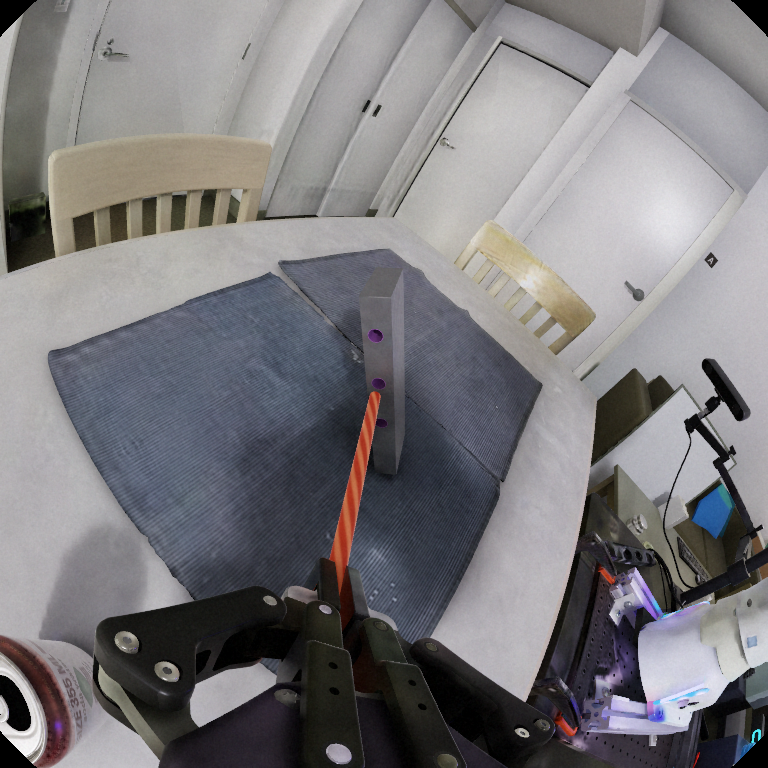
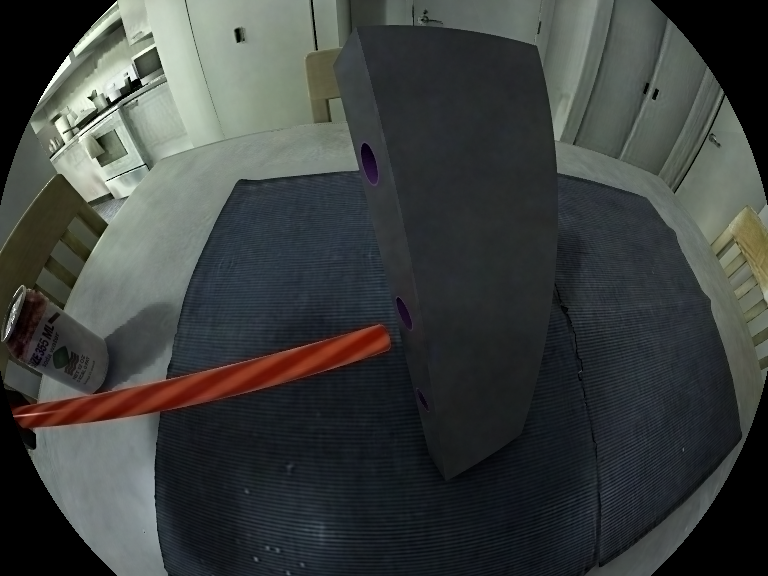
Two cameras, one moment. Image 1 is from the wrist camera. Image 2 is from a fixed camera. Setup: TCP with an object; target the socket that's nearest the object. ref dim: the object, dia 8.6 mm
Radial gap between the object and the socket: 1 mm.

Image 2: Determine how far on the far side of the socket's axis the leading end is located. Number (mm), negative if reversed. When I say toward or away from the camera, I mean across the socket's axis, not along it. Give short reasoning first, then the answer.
Image 2: leading end at (384, 337), socket at (404, 313)
Image 1: leading end at (375, 396), socket at (378, 383)
Let g be the gap along the axis, d the offset away from image 2's camera, and s the offset downward in image 2
s ≈ 4.3 mm
In image 2 it looks 8.4 mm out along the axis: 0.97 g + 0.25 d - 0.01 s = 8.4
In image 1 it looks 0.5 mm across the axis (right is positive): -0.58 d + 0.81 s = 0.5
Solving: g = 7.4 mm, d = 5.1 mm
Answer: 5.1
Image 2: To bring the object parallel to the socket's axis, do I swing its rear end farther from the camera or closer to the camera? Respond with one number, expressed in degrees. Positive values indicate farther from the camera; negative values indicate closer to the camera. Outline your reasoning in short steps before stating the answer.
If it were straight, the object would be seen about 81° from end-on
It's seen about 69° from end-on
Its rear end leans 81 - 69 = 12° closer to the camera, so its leading end points farther from the camera
Answer: 12
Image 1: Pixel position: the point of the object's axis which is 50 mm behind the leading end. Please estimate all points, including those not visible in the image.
(366, 433)
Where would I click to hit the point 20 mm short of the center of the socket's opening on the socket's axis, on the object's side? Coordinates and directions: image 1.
(373, 400)
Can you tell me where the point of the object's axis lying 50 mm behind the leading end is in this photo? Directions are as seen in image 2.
(224, 382)
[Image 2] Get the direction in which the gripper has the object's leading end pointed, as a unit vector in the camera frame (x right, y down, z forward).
[0.89, -0.22, 0.40]
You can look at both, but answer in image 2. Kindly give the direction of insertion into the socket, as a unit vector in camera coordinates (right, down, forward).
[0.91, -0.35, 0.22]
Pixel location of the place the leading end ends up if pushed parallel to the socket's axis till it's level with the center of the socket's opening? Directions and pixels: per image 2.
(405, 328)
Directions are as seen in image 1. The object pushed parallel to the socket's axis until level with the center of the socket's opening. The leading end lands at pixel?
(377, 389)
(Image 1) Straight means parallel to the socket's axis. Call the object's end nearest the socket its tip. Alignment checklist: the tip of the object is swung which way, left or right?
left
